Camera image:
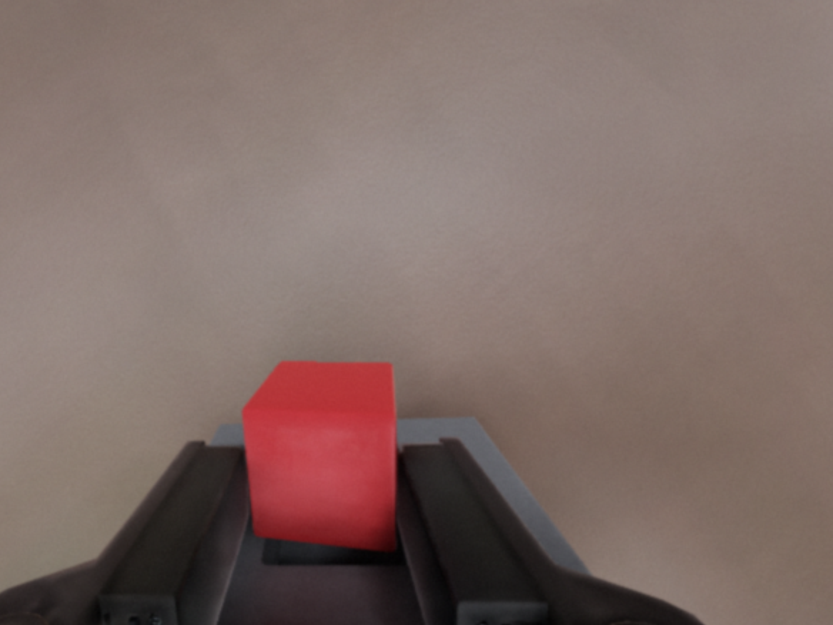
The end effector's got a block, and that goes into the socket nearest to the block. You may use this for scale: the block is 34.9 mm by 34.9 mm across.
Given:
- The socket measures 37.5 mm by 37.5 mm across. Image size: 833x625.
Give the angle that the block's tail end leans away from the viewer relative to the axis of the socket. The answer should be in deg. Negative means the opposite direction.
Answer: 2.2
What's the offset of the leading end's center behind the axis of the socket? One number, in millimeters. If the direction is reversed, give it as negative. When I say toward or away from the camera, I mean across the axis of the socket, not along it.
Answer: 2
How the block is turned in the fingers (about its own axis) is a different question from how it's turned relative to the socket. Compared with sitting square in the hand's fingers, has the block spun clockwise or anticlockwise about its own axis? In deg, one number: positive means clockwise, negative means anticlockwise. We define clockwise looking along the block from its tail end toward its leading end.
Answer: 8.4
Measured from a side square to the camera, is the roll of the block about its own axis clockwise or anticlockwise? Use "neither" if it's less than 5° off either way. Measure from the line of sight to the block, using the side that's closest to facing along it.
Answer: Clockwise
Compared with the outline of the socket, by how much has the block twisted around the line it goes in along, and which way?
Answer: Clockwise, 8.1°.
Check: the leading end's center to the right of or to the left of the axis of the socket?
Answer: Left
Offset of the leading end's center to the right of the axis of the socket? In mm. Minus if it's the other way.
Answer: -2
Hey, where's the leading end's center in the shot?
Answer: (331, 498)
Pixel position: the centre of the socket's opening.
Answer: (338, 506)
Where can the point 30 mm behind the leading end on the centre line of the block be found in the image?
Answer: (326, 399)
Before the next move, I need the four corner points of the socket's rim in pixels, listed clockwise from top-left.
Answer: (279, 465), (395, 463), (424, 565), (260, 565)
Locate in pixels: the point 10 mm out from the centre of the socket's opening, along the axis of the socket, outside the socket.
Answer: (337, 475)
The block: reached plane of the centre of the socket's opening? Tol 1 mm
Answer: Yes
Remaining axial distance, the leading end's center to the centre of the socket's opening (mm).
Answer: 1 mm
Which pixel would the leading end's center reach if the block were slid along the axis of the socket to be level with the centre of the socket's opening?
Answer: (331, 501)
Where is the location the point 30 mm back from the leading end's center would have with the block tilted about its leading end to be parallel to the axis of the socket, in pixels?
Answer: (325, 401)
